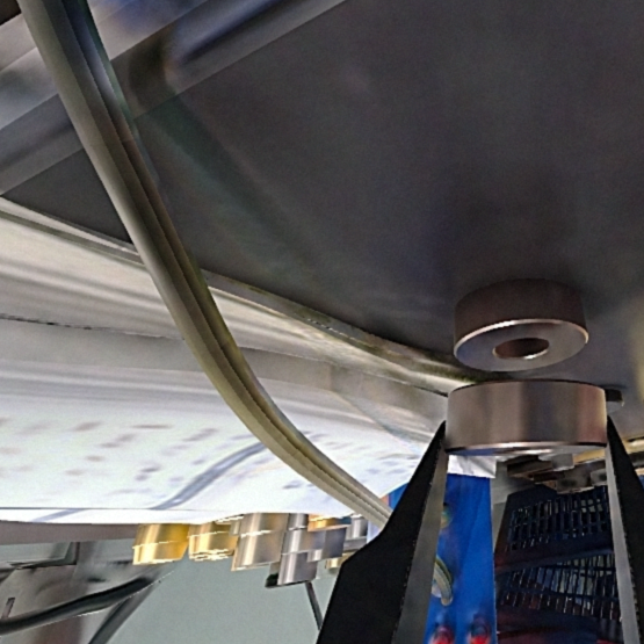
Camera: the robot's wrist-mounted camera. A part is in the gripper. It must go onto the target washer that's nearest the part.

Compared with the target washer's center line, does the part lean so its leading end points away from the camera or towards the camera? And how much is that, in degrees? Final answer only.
Towards, 6°

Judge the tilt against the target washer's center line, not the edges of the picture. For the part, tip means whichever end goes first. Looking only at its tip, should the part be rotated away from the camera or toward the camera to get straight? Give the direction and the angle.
Away from the camera, 6°

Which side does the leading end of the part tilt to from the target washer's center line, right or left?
Right

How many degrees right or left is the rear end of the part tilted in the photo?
6° left.

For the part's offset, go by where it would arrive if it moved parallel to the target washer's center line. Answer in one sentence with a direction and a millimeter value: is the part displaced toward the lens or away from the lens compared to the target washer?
It is displaced 11.0 mm toward the lens.

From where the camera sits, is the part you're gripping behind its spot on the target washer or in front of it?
In front

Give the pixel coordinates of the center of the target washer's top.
x=522, y=349

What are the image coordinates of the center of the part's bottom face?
x=527, y=393

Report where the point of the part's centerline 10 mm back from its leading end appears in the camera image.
x=527, y=435

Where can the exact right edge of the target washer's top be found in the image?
x=588, y=341

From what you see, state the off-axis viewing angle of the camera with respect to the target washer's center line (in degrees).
70°

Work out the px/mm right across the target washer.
3.4

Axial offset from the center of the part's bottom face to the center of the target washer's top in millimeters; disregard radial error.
15.8 mm

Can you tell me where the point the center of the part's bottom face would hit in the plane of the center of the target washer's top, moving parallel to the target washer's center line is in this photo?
x=522, y=335

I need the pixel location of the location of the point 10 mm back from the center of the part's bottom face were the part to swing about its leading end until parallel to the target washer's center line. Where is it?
x=531, y=434

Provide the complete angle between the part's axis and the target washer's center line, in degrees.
8°
